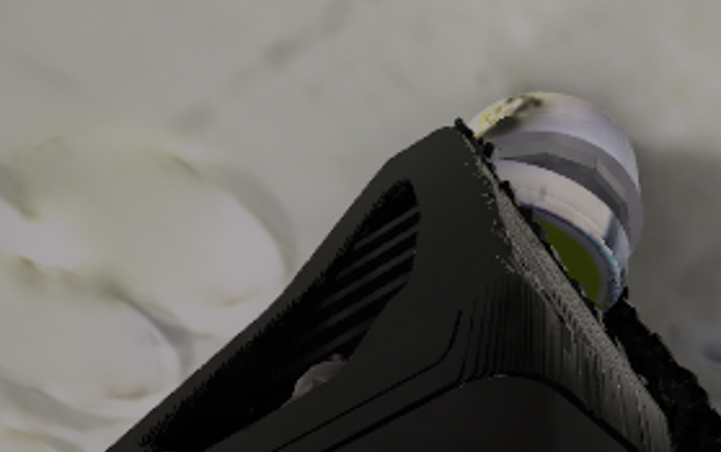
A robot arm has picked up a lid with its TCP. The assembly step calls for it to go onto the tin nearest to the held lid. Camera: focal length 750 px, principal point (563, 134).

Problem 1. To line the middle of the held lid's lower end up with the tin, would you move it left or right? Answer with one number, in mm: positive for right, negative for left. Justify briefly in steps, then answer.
Leading end at (509, 239), tin at (539, 234)
Gap along the axis ≈ 9.1 mm
Pushed straight on, it lands at (513, 211)
Its miss has a component of 28.5 px left
Scale that way ≈ 5.3 px/mm
Offset = 28.5 / 5.3 = 5.4 mm
Answer: +5.4

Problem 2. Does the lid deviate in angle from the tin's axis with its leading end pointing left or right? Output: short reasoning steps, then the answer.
Leading end at (509, 239)
10 mm back along its center line: (497, 286)
If it were straight, that would be at (504, 275)
The difference has a component of 6.3 px left
At about 6.05 px/mm, that's 6.3 / 6.05 = 1.0 mm
Its rear end leans asin(1.0 / 10) = 6° that way, so its leading end points right
Answer: Right

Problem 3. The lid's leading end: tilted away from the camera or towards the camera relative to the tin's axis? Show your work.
If it were straight, the lid would be seen about 36° from end-on
It's seen about 52° from end-on
Its rear end leans 52 - 36 = 16° away from the camera, so its leading end points towards the camera
Answer: Towards

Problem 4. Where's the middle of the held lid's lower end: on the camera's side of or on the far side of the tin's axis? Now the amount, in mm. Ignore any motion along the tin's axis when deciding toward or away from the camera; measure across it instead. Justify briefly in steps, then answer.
Leading end at (509, 239), tin at (539, 234)
Gap along the axis ≈ 9.1 mm
Pushed straight on, it lands at (513, 211)
Its miss has a component of 20.7 px towards the camera
Scale that way ≈ 4.41 px/mm
Offset = 20.7 / 4.41 = 4.7 mm
Answer: Camera's side, 4.7 mm

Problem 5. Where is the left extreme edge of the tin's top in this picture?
(445, 225)

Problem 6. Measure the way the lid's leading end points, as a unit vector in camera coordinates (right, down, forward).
[0.15, -0.67, 0.72]

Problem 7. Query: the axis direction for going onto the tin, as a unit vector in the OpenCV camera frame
[0.01, -0.46, 0.89]
